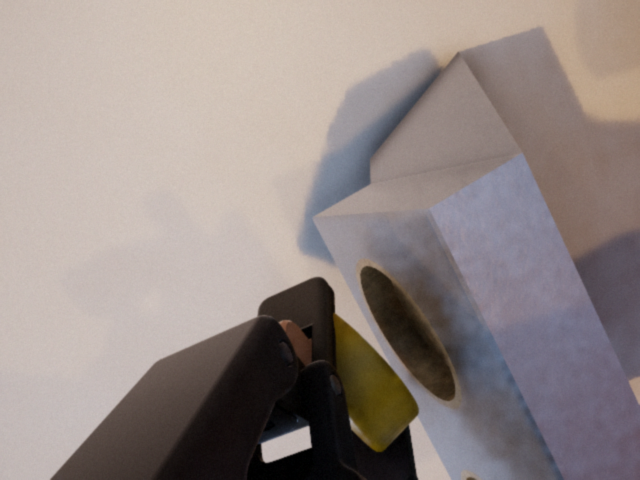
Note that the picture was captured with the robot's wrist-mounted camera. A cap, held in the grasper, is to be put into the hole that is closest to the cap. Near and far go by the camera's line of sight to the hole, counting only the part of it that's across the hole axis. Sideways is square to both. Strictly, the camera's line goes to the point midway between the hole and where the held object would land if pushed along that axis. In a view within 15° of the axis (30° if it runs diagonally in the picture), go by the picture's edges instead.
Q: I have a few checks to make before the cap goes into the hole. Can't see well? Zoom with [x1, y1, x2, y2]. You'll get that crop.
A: [240, 220, 500, 480]
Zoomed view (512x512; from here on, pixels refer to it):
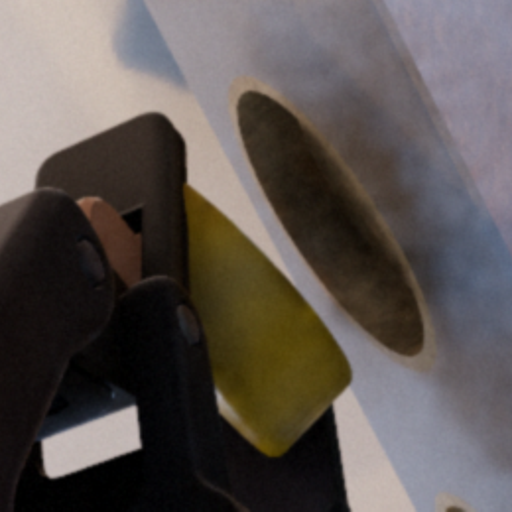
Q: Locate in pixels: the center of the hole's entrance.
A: [323, 222]
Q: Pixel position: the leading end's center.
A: [250, 268]
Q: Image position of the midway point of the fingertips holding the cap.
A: [187, 237]
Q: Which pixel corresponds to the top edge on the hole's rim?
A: [239, 96]
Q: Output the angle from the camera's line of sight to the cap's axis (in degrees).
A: 81.2°
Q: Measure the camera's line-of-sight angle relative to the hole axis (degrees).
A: 74.5°
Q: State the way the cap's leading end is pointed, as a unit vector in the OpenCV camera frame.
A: [0.73, -0.64, 0.23]
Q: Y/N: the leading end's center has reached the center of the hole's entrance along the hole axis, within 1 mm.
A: No
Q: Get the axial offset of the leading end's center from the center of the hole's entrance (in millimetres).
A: 10.9 mm
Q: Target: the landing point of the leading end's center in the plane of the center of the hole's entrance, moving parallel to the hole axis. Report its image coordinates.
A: [311, 228]
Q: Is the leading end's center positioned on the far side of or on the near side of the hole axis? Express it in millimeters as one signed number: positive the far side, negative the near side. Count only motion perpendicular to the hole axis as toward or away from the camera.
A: 7.2
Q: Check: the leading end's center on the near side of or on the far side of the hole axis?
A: Far side
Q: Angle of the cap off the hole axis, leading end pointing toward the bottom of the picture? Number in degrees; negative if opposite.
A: -10.5
